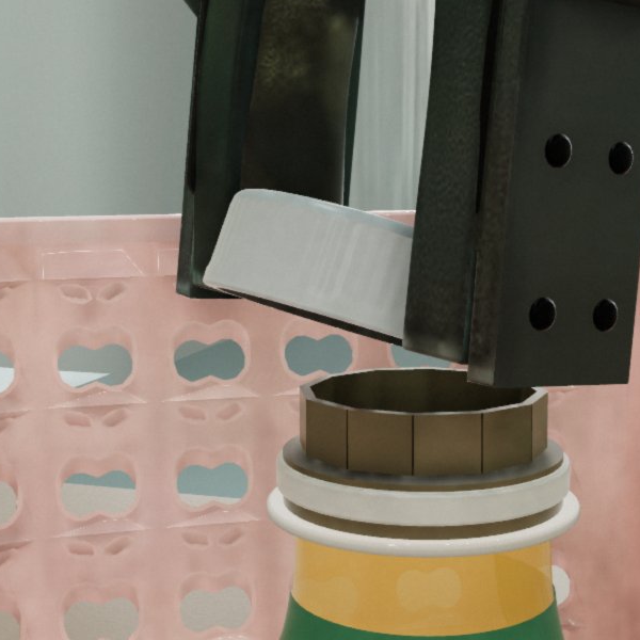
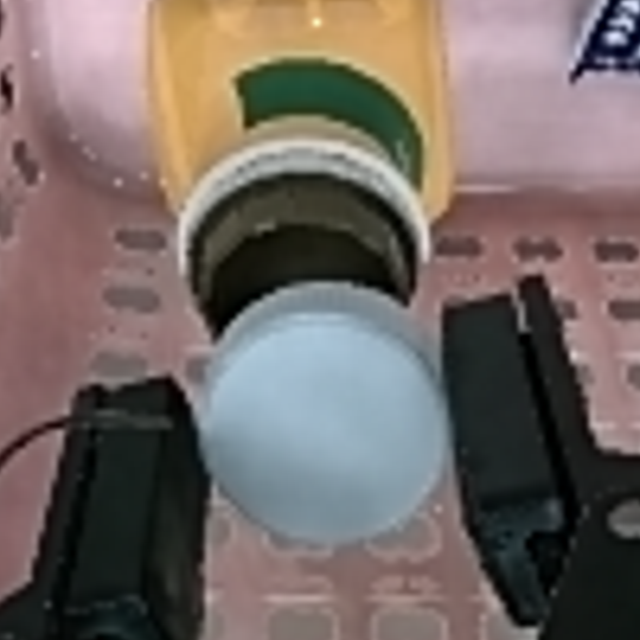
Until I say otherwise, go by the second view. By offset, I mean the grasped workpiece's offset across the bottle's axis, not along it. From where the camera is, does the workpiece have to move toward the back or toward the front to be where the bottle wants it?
front
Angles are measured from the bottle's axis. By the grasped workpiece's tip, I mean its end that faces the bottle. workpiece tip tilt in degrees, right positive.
4
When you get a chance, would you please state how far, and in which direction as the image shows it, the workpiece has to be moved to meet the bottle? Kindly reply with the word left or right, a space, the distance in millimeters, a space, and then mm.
left 3.8 mm
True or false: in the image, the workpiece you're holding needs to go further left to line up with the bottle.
True
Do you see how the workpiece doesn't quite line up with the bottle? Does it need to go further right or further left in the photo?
It needs to go further left.
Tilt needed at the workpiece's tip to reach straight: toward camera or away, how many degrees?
Toward, 19°
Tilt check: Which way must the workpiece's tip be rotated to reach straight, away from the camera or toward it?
The tip must be rotated 19° toward the camera.
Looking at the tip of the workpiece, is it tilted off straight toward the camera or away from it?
Away
